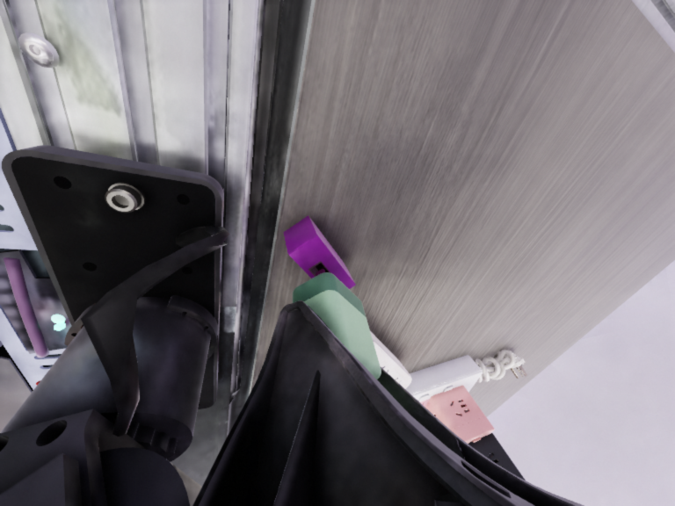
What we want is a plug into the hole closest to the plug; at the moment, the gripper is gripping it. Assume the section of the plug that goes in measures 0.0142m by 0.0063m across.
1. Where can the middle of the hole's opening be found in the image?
(322, 273)

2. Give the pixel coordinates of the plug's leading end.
(325, 276)

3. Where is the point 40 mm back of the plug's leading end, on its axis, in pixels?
(334, 333)

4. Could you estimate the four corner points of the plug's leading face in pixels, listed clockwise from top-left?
(315, 272), (323, 267), (335, 279), (327, 283)

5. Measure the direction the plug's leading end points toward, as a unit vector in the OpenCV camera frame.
[-0.16, -0.66, 0.74]

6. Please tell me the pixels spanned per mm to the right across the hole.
1.5

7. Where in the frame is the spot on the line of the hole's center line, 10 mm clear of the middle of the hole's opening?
(325, 283)

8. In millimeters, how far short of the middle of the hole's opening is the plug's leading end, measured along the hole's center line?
3 mm

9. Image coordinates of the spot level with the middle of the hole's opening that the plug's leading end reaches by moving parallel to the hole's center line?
(324, 272)

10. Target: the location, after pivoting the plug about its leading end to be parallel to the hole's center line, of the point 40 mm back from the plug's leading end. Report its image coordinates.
(345, 326)

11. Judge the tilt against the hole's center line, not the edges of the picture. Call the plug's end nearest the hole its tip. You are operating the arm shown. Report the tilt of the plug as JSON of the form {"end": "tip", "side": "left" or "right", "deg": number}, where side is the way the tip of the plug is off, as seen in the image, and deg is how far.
{"end": "tip", "side": "right", "deg": 9}

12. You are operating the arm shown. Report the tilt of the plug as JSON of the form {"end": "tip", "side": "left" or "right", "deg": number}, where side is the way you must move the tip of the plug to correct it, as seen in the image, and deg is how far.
{"end": "tip", "side": "left", "deg": 9}

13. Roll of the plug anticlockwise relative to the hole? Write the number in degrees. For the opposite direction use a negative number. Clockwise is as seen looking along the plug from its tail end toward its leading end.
4

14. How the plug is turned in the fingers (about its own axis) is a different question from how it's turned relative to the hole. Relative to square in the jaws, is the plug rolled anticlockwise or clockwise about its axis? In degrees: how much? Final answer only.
Anticlockwise, 1°

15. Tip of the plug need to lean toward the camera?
No

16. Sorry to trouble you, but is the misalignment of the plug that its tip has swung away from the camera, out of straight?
No

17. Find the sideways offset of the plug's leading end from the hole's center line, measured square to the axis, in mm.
2 mm
